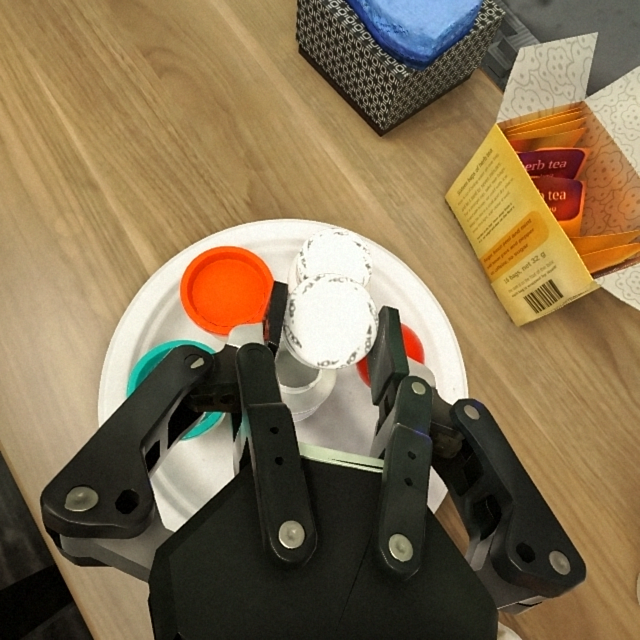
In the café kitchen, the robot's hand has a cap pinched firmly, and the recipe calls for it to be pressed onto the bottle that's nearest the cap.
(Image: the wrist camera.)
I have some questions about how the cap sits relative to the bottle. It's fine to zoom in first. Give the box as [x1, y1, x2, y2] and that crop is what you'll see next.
[230, 220, 420, 410]
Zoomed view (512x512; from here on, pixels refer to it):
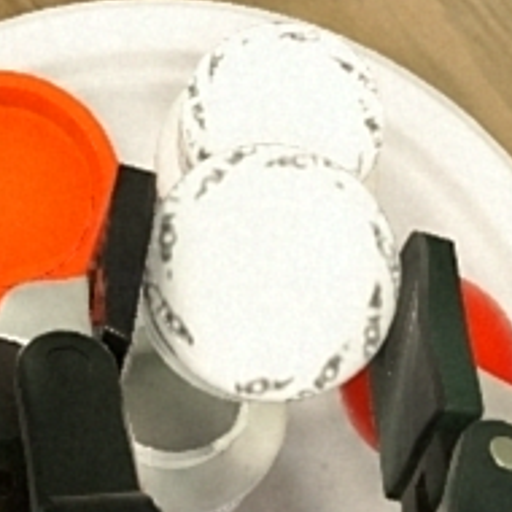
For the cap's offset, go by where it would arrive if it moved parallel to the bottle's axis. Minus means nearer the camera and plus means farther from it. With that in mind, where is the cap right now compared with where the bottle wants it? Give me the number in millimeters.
+13.3 mm
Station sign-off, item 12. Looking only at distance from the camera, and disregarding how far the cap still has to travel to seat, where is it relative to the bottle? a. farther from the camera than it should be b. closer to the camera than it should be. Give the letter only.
a
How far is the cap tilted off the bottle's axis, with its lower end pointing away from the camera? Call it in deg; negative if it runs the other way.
8
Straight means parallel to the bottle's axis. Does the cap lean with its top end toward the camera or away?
toward
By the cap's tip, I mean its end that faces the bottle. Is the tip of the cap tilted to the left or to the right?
The tip is tilted to the left.
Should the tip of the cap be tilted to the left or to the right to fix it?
The tip should be tilted to the right.
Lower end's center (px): (252, 285)
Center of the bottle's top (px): (176, 372)
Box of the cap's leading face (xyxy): [135, 171, 365, 402]
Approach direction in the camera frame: [-0.11, 0.30, 0.95]
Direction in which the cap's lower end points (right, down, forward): [-0.19, 0.13, 0.97]
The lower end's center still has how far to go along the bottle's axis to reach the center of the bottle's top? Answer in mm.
Can't tell exactly from nearly end-on: probably 3 to 25 mm. A side view would help.
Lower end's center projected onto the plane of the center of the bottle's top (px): (239, 316)
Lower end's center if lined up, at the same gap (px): (183, 345)
